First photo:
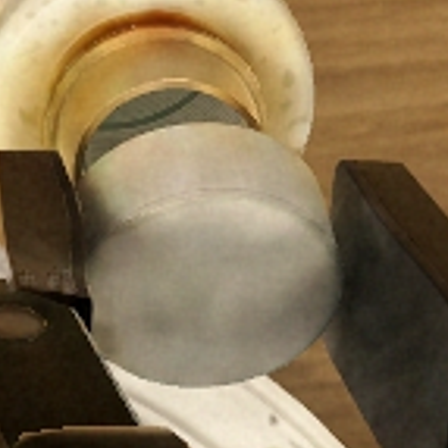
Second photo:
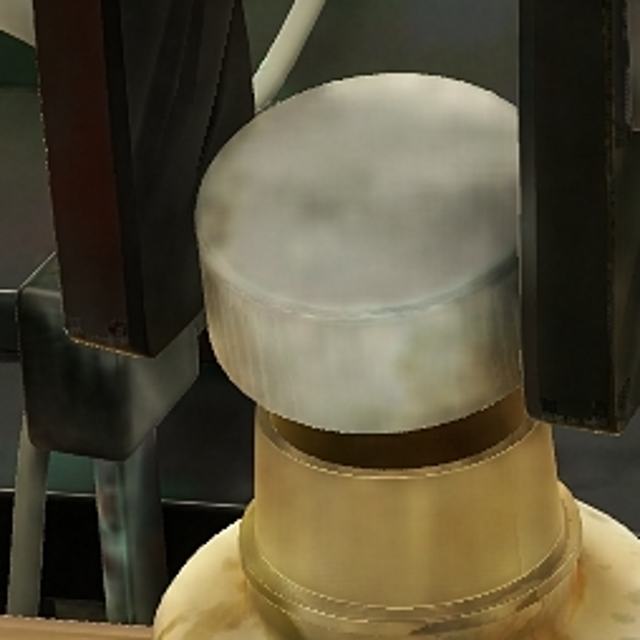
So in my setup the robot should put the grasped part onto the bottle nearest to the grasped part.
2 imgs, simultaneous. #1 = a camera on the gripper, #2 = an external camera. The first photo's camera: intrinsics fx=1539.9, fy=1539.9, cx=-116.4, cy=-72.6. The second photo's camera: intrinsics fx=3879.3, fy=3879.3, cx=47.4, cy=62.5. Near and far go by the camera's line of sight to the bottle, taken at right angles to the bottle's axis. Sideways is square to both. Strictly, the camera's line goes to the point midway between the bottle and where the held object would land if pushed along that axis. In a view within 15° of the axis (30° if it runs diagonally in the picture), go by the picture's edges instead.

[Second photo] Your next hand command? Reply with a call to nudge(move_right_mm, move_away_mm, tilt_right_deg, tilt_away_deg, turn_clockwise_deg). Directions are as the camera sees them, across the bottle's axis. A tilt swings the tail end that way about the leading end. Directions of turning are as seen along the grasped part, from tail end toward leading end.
nudge(0.1, 1.8, 4, 15, 0)
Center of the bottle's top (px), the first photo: (172, 172)
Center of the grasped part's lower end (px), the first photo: (190, 222)
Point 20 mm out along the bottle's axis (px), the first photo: (203, 254)
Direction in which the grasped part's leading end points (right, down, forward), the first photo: [0.00, -0.50, 0.87]
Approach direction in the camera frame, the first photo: [0.03, -0.25, 0.97]
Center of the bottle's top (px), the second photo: (400, 399)
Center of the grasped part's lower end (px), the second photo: (392, 304)
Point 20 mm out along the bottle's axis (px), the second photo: (383, 165)
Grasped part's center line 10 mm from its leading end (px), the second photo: (375, 205)
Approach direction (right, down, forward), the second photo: [0.10, 0.90, 0.42]
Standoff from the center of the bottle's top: 9.2 mm
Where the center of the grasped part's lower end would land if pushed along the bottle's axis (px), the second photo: (400, 411)
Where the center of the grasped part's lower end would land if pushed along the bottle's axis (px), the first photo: (177, 186)
